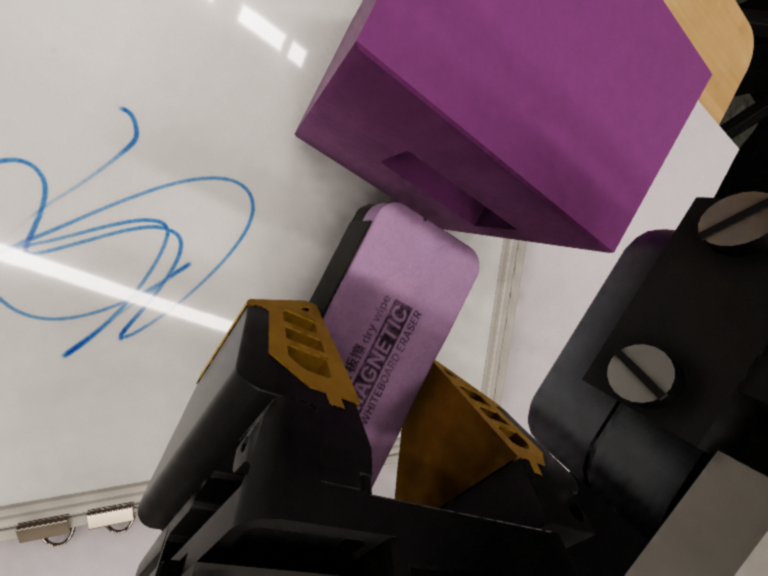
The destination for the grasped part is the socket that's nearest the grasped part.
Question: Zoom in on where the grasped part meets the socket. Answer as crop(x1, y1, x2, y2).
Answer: crop(330, 130, 650, 450)
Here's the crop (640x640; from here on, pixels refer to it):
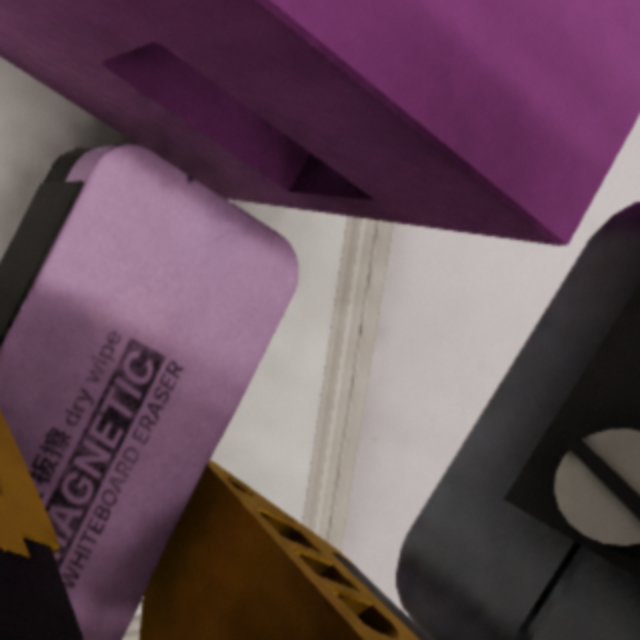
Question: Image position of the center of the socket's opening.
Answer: [233, 129]
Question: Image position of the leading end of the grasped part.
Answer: [189, 189]
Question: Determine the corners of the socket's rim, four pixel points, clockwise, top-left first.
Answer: [96, 61], [157, 41], [377, 201], [287, 191]
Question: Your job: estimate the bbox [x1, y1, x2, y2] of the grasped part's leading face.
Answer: [86, 139, 285, 235]
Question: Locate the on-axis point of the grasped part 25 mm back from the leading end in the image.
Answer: [133, 300]
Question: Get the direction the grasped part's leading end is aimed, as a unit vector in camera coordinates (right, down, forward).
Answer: [0.45, -0.89, 0.03]
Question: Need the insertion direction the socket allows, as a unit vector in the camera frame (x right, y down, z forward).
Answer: [0.47, -0.88, -0.04]
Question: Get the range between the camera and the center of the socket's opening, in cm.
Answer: 13.9 cm
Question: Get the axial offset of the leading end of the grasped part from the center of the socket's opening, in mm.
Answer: 12 mm
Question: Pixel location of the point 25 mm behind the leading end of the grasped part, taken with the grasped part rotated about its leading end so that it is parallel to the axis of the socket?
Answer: [131, 299]
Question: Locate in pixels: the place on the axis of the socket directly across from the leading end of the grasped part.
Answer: [203, 186]
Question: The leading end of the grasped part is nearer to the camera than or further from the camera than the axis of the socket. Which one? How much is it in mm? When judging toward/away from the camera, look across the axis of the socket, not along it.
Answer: further, 10 mm
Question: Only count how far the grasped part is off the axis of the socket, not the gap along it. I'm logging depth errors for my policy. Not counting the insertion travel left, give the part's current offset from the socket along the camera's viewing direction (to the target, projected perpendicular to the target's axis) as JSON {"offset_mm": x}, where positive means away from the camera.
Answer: {"offset_mm": 10}
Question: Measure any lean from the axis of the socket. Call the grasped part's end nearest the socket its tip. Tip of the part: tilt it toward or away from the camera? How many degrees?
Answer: Toward, 4°
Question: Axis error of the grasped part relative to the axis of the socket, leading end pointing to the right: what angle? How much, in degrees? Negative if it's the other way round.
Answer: -1
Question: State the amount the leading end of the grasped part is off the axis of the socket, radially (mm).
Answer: 10 mm
